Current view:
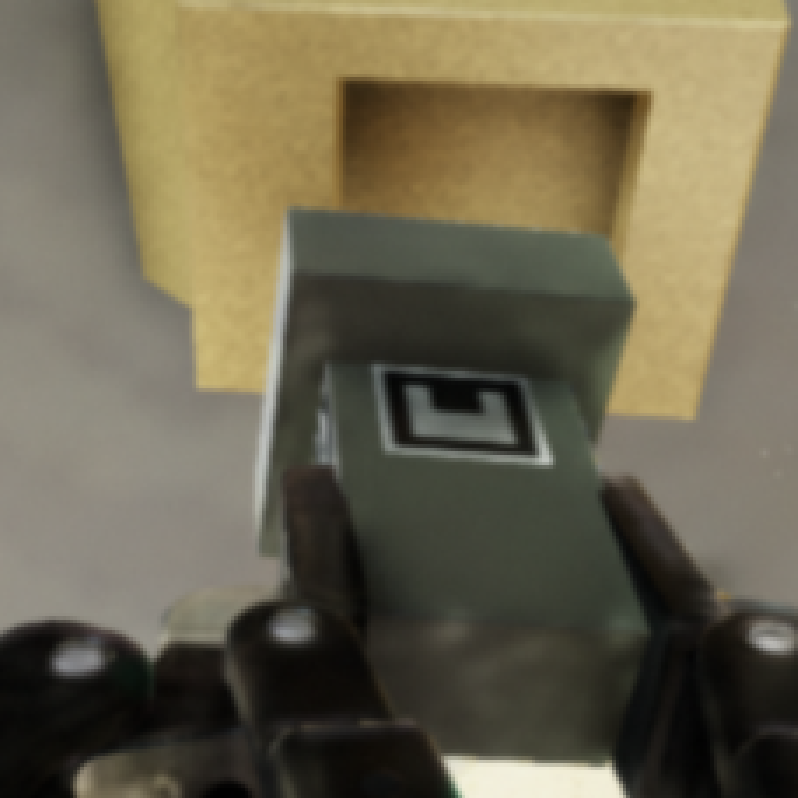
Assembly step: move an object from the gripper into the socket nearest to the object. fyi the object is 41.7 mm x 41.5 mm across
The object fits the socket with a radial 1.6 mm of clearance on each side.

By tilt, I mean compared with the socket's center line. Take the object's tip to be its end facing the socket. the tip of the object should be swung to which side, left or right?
right
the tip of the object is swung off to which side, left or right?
left
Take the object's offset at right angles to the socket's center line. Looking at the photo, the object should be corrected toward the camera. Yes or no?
Yes
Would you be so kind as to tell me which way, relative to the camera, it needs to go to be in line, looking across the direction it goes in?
Toward the camera
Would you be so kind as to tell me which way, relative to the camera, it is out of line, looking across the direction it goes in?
Away from the camera
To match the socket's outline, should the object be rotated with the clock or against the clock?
against
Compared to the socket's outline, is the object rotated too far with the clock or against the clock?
with
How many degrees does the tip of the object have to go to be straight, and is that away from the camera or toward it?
5°, toward the camera
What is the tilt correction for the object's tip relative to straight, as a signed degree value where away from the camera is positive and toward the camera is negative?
-5°
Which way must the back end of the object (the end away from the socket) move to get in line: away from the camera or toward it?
Away from the camera
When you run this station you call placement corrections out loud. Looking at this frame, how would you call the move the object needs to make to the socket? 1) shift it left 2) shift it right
2
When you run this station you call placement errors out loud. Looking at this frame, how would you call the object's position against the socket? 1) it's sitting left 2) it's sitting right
1
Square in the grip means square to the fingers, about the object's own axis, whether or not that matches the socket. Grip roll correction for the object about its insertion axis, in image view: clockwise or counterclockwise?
counterclockwise
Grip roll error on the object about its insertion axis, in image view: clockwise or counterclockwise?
clockwise
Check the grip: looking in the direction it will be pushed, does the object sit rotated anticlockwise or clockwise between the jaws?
It sits rotated clockwise between the jaws.
